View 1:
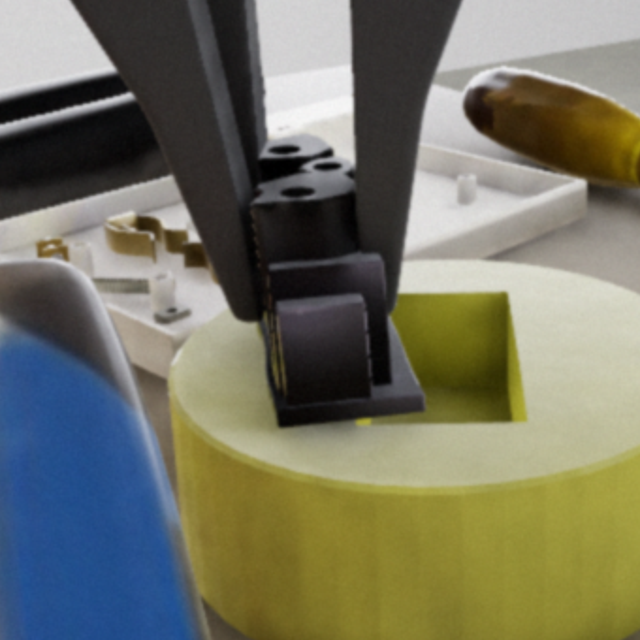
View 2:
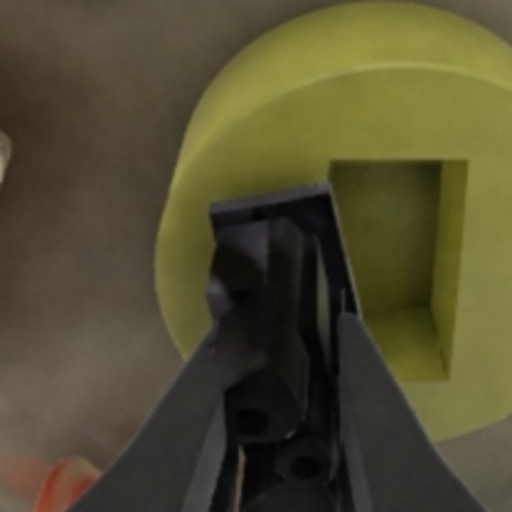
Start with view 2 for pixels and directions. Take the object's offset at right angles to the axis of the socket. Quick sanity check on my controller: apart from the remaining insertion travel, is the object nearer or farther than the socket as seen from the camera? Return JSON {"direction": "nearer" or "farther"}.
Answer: {"direction": "farther"}

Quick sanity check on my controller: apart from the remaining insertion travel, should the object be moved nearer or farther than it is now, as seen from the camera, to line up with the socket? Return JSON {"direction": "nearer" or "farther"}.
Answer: {"direction": "nearer"}

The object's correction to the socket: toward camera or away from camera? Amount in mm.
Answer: Toward camera, 0.9 mm.

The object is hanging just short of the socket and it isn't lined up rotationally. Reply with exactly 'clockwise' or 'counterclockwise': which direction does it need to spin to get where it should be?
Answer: clockwise

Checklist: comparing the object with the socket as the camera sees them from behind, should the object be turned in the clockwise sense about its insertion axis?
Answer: Yes

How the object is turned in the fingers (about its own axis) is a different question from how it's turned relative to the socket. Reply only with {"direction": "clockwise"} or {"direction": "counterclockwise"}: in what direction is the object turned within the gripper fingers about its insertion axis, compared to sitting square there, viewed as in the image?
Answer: {"direction": "counterclockwise"}

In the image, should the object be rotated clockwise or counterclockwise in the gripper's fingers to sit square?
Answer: clockwise

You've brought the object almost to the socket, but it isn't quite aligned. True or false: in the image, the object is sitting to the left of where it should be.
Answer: True

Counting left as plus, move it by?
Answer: -15.1 mm

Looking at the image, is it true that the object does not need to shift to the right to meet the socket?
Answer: No
